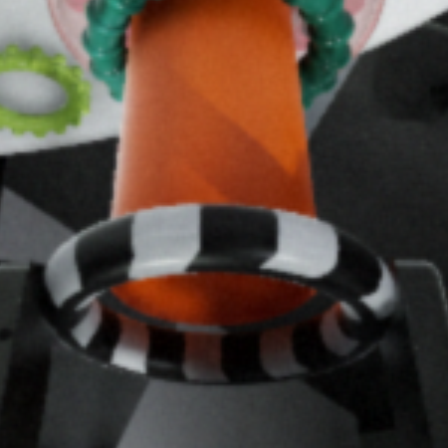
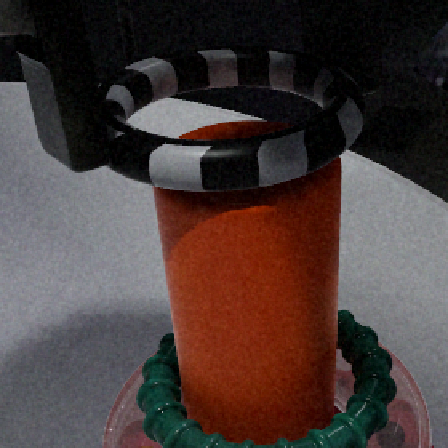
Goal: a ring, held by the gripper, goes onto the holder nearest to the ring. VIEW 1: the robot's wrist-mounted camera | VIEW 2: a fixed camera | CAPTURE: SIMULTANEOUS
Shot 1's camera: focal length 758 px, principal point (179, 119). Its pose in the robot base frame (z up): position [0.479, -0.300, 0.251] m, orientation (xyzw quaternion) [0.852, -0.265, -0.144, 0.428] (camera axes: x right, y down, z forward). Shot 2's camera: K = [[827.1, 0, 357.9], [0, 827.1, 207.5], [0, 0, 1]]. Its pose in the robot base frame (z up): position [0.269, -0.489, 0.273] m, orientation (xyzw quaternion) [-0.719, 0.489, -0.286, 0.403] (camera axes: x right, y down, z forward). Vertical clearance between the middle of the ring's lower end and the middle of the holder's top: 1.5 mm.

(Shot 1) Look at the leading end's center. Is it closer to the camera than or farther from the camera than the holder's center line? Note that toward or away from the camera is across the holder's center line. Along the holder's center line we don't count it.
Closer
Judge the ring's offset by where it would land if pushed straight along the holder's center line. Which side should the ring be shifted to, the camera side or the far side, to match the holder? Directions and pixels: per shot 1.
The far side, 9.2 mm.
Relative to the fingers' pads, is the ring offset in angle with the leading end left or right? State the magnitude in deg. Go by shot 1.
0°
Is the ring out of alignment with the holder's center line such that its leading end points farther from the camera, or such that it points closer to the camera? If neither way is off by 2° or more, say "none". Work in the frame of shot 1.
none
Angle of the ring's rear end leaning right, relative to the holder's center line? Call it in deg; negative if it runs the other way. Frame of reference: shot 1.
0
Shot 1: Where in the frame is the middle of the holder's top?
(213, 292)
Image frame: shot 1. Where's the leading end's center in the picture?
(213, 279)
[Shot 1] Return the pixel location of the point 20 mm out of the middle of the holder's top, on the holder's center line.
(214, 402)
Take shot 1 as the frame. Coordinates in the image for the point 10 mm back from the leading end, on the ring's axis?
(213, 334)
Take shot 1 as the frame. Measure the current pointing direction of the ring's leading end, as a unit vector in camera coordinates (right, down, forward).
[0.03, -0.81, 0.59]
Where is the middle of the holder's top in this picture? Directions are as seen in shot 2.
(246, 153)
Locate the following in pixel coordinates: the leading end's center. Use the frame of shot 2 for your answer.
(226, 131)
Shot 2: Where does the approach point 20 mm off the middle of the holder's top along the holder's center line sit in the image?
(241, 64)
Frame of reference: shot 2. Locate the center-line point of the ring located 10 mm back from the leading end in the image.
(222, 89)
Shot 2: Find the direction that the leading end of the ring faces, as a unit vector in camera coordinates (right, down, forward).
[-0.01, 0.86, 0.52]
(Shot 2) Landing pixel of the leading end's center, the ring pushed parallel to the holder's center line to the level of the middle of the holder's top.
(226, 138)
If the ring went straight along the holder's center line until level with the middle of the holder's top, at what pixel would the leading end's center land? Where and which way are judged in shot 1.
(213, 271)
